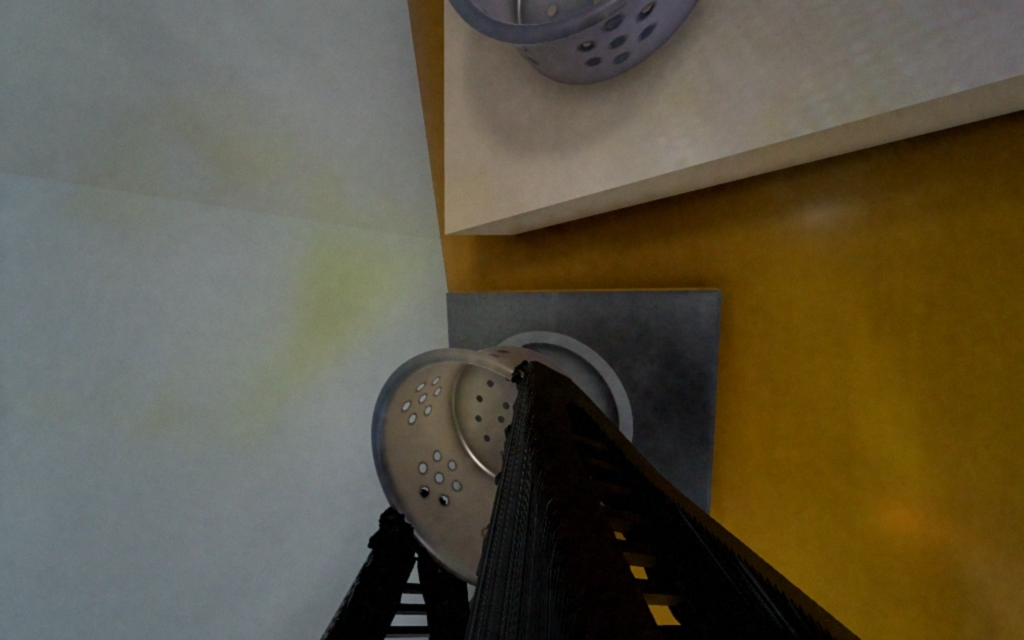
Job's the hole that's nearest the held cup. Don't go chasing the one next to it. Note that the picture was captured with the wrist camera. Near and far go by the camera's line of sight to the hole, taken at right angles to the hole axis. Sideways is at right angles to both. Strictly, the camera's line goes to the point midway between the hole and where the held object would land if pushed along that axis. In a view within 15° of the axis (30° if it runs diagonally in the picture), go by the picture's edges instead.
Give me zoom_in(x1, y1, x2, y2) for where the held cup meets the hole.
zoom_in(440, 180, 800, 540)
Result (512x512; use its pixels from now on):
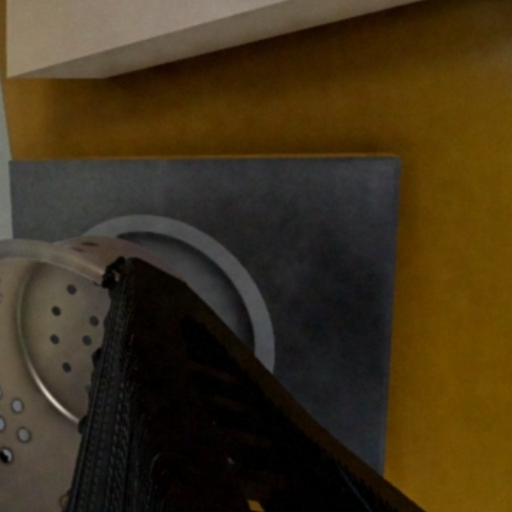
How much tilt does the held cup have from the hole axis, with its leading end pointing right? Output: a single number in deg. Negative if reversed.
-3
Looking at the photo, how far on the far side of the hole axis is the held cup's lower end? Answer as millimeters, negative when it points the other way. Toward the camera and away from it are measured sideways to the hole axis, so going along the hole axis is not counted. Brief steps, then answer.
Leading end at (108, 340), hole at (148, 331)
Gap along the axis ≈ 28.5 mm
Pushed straight in, it lands at (146, 305)
Its miss has a component of 17.0 px to the near side
Scale that way ≈ 2.64 px/mm
Offset = 17.0 / 2.64 = 6.4 mm
Final answer: -6.4
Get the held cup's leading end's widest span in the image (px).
225 px
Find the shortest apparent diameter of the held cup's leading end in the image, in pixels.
181 px
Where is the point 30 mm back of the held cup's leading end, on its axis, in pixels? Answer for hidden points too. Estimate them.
(52, 404)
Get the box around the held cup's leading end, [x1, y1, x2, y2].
[18, 234, 219, 441]
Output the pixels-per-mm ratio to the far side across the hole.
2.6
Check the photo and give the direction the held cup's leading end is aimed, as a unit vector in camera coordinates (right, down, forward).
[0.41, -0.17, 0.90]
